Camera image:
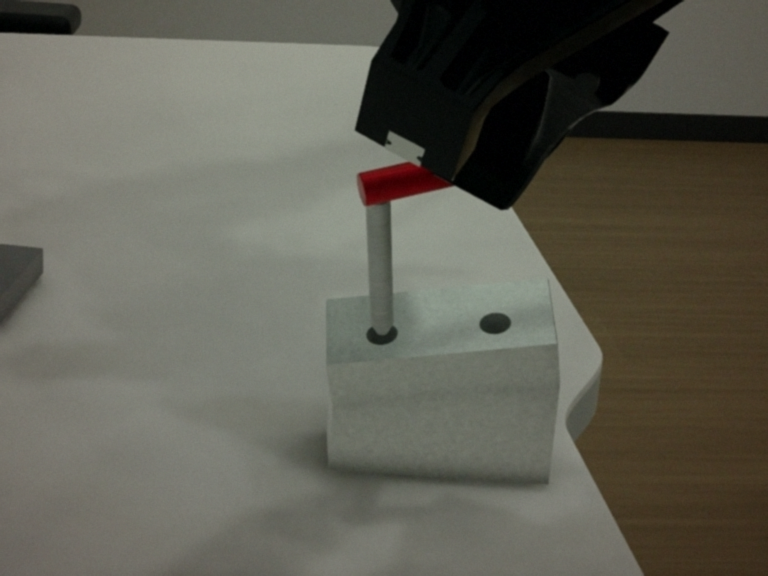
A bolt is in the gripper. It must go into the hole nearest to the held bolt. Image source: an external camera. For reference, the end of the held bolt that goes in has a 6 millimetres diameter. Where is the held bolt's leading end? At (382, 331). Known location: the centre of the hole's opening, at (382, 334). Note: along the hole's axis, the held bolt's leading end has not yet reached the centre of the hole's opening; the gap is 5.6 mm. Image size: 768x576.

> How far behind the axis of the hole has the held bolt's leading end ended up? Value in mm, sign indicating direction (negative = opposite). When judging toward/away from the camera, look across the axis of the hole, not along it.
-5
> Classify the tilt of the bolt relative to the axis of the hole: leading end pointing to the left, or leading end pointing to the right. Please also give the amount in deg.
4° left
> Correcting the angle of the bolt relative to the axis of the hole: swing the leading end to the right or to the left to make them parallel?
Right
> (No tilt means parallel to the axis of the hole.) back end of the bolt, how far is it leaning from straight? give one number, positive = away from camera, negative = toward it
-7°
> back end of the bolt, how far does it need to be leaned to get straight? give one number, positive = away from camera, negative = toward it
+7°
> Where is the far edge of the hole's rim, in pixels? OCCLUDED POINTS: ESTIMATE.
(380, 323)
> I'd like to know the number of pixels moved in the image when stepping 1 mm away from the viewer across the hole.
2.6
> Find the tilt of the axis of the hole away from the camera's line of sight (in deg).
47
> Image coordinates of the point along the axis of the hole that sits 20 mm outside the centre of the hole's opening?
(373, 276)
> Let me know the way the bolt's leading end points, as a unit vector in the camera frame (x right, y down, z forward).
[0.02, 0.67, 0.74]
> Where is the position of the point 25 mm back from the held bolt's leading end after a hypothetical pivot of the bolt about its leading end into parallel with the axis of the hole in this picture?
(371, 257)
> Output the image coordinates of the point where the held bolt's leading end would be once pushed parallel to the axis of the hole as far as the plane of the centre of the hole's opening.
(384, 347)
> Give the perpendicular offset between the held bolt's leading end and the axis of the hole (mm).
5
